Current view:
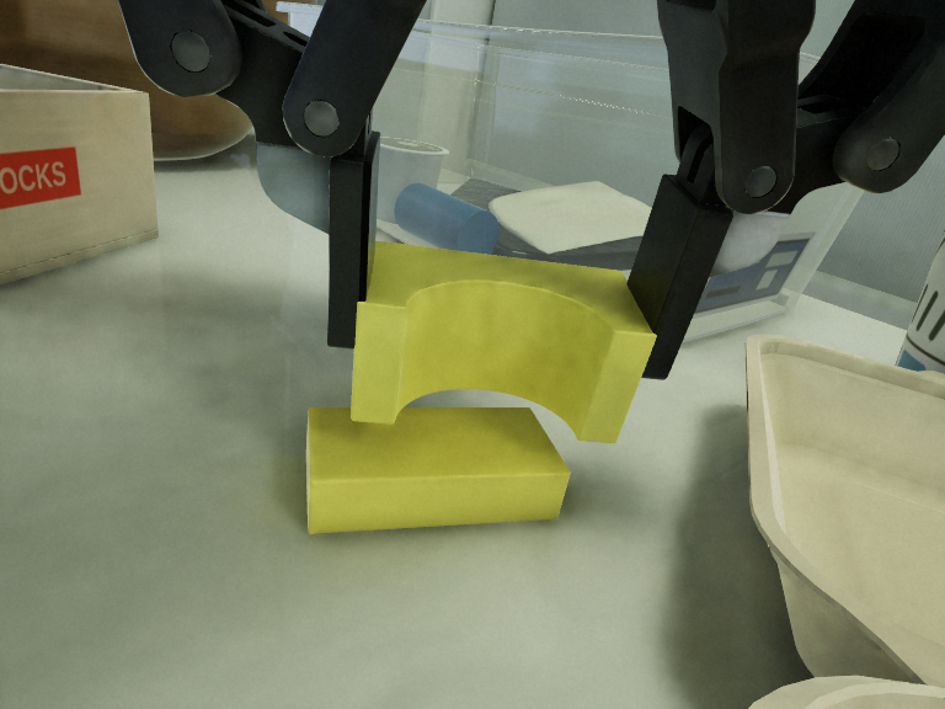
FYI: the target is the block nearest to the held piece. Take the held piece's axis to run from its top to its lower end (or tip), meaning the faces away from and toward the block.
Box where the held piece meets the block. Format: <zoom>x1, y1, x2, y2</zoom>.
<zoom>230, 150, 750, 670</zoom>
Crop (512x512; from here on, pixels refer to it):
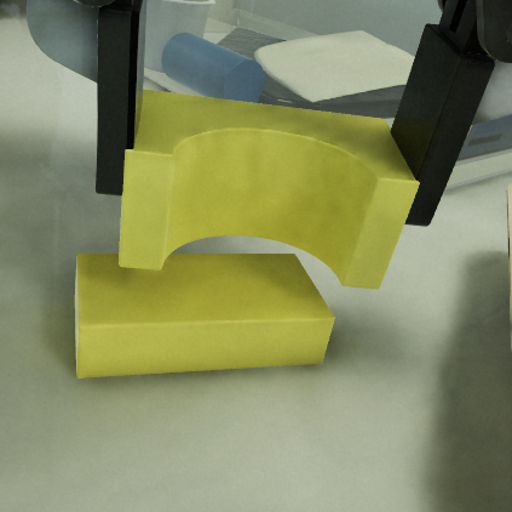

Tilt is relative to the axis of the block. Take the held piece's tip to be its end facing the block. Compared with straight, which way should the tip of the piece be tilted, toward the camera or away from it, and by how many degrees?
Toward the camera, 8°

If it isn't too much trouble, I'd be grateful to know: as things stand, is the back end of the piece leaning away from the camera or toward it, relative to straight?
Toward

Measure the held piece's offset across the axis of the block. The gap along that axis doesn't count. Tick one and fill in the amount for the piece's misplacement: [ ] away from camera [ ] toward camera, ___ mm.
Away from camera, 4.7 mm

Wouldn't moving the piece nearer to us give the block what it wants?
Yes

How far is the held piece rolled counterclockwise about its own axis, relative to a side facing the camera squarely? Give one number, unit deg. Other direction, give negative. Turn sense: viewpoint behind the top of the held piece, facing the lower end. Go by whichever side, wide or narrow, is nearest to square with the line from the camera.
10

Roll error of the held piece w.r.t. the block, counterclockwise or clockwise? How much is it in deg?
Clockwise, 11 deg

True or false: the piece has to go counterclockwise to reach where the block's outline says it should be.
True.
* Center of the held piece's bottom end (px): [249, 239]
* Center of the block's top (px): [203, 284]
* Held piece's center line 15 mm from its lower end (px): [259, 187]
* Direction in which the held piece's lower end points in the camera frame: [-0.15, 0.82, 0.55]
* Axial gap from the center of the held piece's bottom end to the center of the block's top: 11.8 mm
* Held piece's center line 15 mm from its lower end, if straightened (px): [260, 183]
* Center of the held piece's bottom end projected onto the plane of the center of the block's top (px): [241, 280]
